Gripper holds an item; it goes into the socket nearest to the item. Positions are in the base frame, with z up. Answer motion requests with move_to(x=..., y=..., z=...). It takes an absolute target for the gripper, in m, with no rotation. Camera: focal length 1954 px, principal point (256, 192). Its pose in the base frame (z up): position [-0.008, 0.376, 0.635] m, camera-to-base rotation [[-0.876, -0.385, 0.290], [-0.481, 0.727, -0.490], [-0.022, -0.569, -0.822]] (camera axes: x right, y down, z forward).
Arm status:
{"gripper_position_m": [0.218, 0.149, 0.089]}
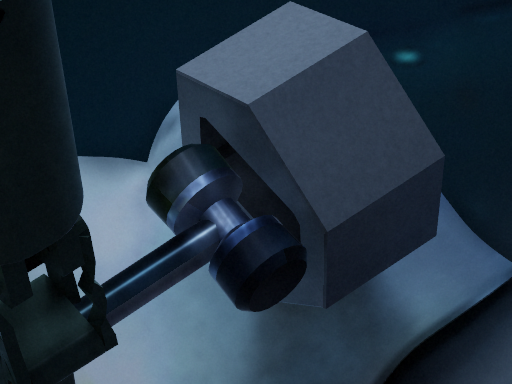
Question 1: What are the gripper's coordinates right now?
[0.218, 0.149, 0.089]
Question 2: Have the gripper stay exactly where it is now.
move_to(x=0.218, y=0.149, z=0.089)
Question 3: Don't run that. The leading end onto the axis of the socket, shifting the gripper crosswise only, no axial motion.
move_to(x=0.233, y=0.142, z=0.071)
